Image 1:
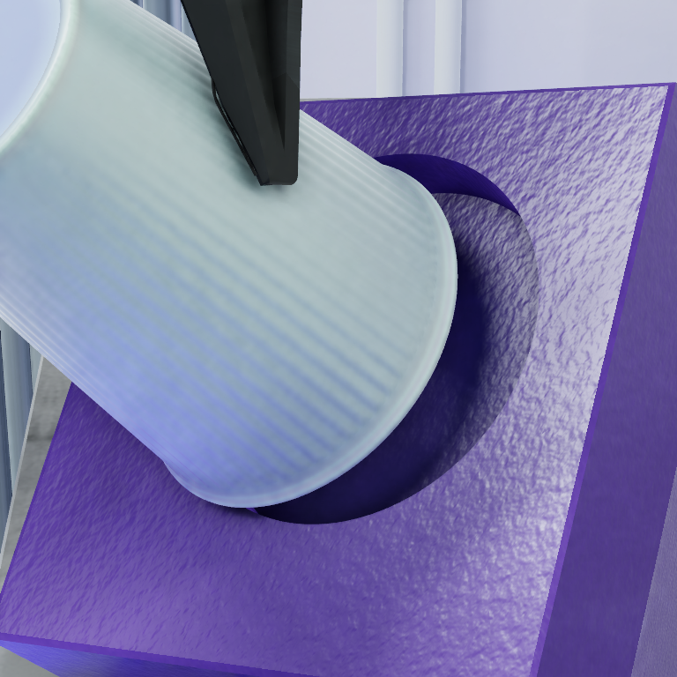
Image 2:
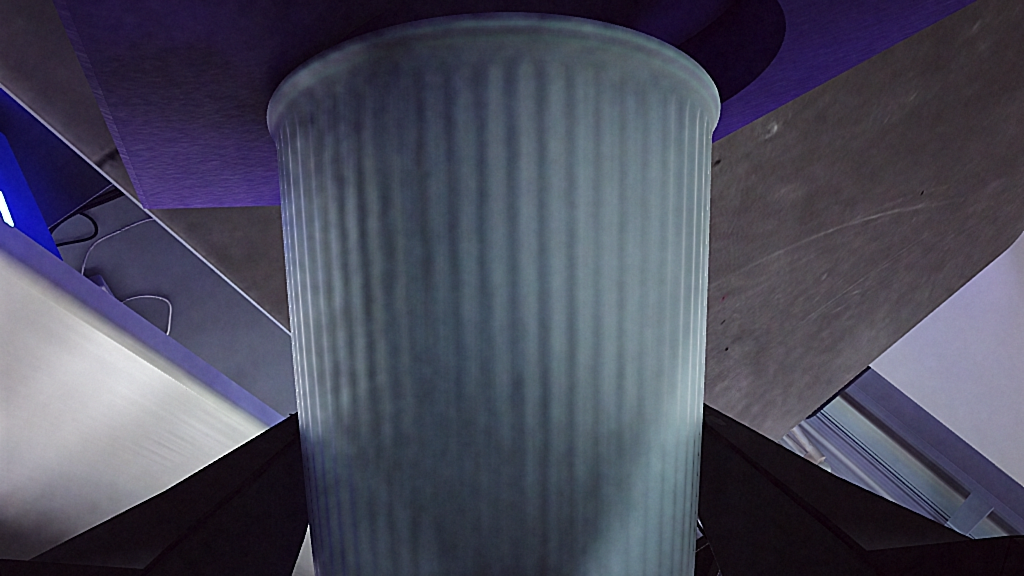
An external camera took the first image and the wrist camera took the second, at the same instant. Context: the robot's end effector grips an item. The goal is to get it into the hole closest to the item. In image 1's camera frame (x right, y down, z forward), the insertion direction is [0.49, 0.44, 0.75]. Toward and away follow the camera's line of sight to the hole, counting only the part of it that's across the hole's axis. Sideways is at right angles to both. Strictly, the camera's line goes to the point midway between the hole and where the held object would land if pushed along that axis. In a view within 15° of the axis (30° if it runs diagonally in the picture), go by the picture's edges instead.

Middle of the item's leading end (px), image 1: (299, 332)
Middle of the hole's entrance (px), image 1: (353, 332)
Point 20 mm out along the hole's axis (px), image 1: (307, 290)
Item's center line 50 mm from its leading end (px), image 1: (154, 221)
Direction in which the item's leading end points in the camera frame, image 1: [0.58, 0.45, 0.68]
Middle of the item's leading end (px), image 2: (493, 130)
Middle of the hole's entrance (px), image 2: (540, 94)
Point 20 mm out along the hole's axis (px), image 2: (554, 194)
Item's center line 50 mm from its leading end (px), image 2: (499, 394)
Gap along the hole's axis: 6.1 mm
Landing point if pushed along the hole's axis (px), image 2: (489, 100)
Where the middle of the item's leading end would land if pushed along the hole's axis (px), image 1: (313, 344)
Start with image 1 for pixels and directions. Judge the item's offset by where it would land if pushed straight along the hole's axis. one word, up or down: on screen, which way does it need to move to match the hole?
up
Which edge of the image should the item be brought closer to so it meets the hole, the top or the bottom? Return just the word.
top
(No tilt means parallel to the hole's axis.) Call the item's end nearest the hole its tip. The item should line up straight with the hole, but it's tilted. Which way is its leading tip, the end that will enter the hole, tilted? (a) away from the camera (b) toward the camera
b
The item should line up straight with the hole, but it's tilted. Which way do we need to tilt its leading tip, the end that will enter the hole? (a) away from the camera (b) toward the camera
a
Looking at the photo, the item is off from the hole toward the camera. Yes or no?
No
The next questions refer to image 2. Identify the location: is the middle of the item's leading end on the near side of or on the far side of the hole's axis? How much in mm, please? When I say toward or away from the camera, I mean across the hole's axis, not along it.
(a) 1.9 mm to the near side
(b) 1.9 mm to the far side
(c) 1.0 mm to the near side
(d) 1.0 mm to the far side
c
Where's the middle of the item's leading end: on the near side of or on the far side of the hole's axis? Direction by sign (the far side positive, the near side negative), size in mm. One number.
-1.0
